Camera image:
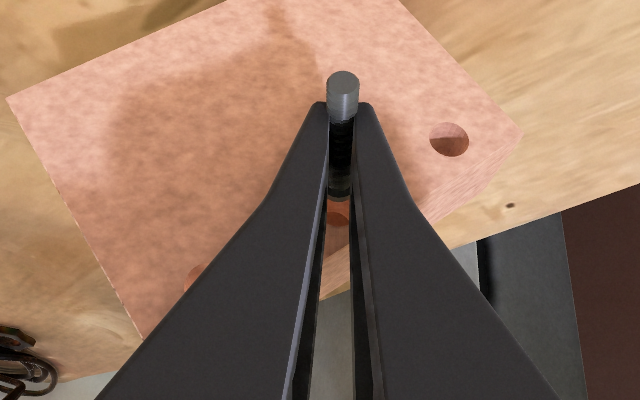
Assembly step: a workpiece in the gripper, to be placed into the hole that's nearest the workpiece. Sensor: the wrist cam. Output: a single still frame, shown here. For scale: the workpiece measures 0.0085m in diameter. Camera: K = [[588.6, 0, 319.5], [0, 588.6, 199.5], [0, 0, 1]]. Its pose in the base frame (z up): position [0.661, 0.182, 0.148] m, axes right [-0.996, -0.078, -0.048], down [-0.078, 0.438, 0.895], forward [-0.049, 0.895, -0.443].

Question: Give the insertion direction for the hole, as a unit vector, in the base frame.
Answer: [0.00, 1.00, 0.00]
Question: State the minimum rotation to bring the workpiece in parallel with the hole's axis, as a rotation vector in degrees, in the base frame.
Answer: [1, 0, -5]
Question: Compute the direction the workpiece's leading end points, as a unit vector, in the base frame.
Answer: [-0.09, 1.00, -0.01]
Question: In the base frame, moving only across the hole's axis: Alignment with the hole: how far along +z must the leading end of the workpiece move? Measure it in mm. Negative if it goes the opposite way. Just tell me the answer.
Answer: +3.6
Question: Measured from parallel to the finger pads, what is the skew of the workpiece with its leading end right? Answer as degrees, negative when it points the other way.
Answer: 0
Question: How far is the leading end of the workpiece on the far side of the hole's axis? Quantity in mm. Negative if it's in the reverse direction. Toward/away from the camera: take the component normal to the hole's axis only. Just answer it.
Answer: +3.5
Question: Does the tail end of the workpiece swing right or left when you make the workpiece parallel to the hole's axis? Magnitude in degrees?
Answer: 5° right
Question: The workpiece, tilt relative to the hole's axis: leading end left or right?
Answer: Right
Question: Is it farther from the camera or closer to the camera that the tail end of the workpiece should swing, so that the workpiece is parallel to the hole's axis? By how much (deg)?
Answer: 2° farther
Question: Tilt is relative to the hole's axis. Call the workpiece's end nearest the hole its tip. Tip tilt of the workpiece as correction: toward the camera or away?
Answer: As correction, the tip should be tilted 2° toward the camera.
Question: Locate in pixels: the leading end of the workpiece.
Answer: (338, 188)
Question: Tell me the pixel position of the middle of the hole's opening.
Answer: (338, 206)
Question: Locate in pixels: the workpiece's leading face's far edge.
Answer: (342, 173)
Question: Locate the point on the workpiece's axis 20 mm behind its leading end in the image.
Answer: (340, 145)
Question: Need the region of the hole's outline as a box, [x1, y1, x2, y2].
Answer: [316, 186, 359, 226]
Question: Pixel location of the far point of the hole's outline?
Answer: (342, 187)
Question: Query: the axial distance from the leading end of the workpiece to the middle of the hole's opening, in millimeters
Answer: 2.2
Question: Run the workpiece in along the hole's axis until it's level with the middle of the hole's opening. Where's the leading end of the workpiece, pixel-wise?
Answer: (337, 193)
